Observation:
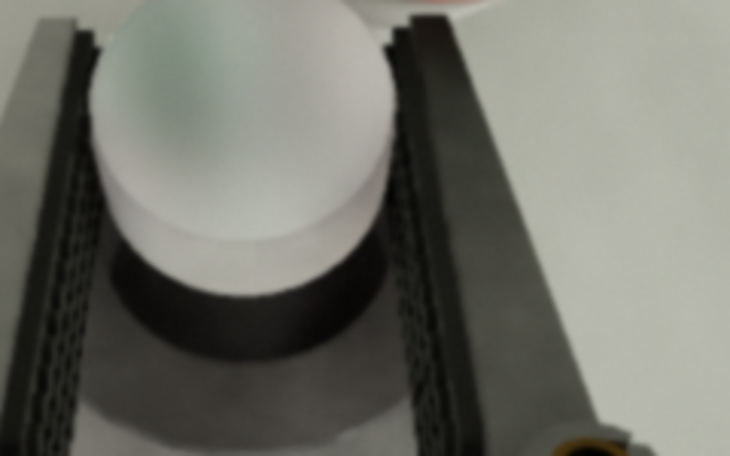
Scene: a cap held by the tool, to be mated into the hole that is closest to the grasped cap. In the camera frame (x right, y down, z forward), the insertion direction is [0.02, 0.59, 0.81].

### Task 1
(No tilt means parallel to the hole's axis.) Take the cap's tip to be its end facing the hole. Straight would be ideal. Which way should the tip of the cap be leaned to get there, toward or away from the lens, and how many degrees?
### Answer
Toward the lens, 12°

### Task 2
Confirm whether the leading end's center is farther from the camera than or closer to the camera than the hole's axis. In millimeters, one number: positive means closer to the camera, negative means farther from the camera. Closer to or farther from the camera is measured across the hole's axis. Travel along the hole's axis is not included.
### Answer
+1.9

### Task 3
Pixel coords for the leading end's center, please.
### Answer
(244, 165)

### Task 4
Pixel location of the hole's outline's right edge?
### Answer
(392, 226)

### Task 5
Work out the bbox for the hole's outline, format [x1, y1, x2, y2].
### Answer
[102, 115, 392, 362]

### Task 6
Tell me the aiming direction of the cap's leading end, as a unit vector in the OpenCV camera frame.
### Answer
[0.00, 0.42, 0.91]

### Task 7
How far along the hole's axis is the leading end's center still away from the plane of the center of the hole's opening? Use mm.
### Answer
17.9 mm

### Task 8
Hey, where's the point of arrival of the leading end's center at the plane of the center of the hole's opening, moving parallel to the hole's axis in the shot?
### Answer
(247, 245)
